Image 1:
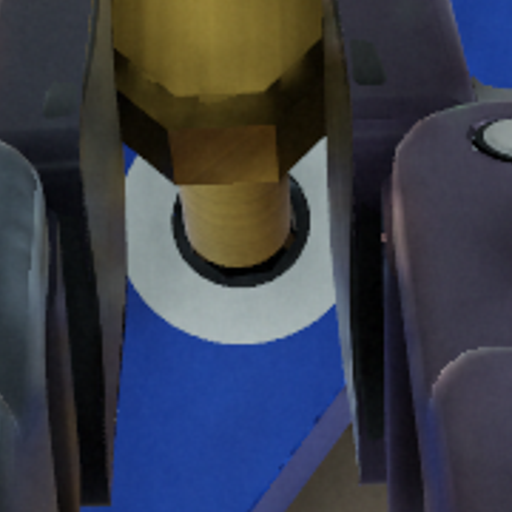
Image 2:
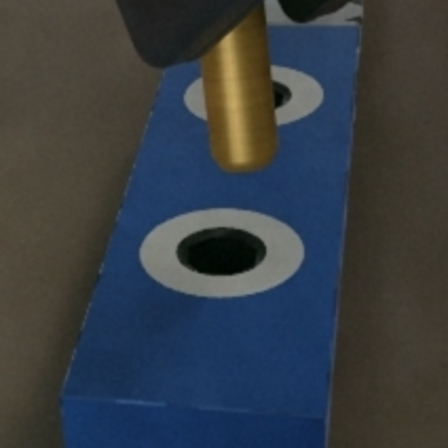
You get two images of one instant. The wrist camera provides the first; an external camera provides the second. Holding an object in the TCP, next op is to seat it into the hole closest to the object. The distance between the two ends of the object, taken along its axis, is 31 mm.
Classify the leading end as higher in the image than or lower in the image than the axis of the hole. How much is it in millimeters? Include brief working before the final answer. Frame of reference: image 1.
Leading end at [238, 231], hole at [240, 220]
Gap along the axis ≈ 15.2 mm
Pushed straight in, it lands at [246, 279]
Its miss has a component of 59.8 px down in the image
Scale that way ≈ 11.67 px/mm
Offset = 59.8 / 11.67 = 5.1 mm
Answer: lower, 5.1 mm
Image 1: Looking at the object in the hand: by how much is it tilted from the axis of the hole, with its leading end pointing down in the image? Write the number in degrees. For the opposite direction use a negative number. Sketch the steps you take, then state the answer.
Leading end at [238, 231]
30 mm back along its center line: [217, 12]
If it were straight, that would be at [217, 104]
The difference has a component of 95.7 px up in the image
At about 15.0 px/mm, that's 95.7 / 15.0 = 6.4 mm
Its back end leans asin(6.4 / 30) = 12° that way, so its leading end points down in the image
Answer: 12
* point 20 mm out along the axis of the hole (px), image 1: [228, 148]
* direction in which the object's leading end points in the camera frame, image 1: [0.10, 0.52, 0.85]
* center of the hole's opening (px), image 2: [220, 251]
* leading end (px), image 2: [246, 165]
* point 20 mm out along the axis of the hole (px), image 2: [220, 114]
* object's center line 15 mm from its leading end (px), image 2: [233, 44]
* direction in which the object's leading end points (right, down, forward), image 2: [0.19, 0.89, 0.42]
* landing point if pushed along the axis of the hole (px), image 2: [244, 268]
